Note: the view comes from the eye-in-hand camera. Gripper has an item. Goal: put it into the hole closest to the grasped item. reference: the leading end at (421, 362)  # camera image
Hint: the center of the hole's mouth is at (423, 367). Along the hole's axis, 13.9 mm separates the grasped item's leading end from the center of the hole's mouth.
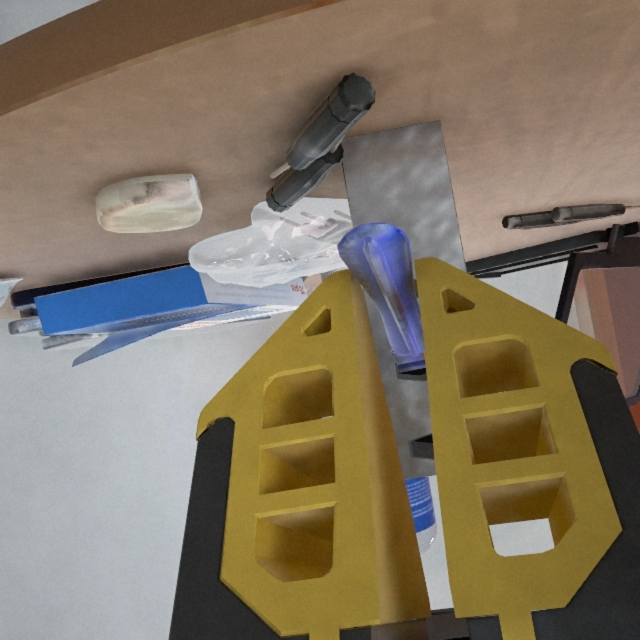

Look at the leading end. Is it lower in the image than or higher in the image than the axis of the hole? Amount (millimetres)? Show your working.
Leading end at (421, 362), hole at (423, 367)
Gap along the axis ≈ 13.9 mm
Pushed straight in, it lands at (418, 361)
Its miss has a component of 5.9 px up in the image
Scale that way ≈ 3.83 px/mm
Offset = 5.9 / 3.83 = 1.5 mm
Final answer: Higher, 1.5 mm
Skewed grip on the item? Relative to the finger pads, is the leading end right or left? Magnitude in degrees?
0°
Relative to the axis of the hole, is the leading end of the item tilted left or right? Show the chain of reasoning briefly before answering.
Leading end at (421, 362)
50 mm back along its center line: (394, 298)
If it were straight, that would be at (433, 368)
The difference has a component of 38.2 px left
At about 5.57 px/mm, that's 38.2 / 5.57 = 6.9 mm
Its back end leans asin(6.9 / 50) = 8° that way, so its leading end points right
Final answer: Right
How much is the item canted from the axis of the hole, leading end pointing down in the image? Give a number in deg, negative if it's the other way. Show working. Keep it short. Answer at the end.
Leading end at (421, 362)
50 mm back along its center line: (394, 298)
If it were straight, that would be at (433, 368)
The difference has a component of 70.3 px up in the image
At about 5.53 px/mm, that's 70.3 / 5.53 = 12.7 mm
Its back end leans asin(12.7 / 50) = 15° that way, so its leading end points down in the image
Final answer: +15
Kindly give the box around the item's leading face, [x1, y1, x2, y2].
[397, 352, 445, 373]
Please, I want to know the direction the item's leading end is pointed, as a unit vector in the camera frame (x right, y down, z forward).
[0.22, 0.29, 0.93]
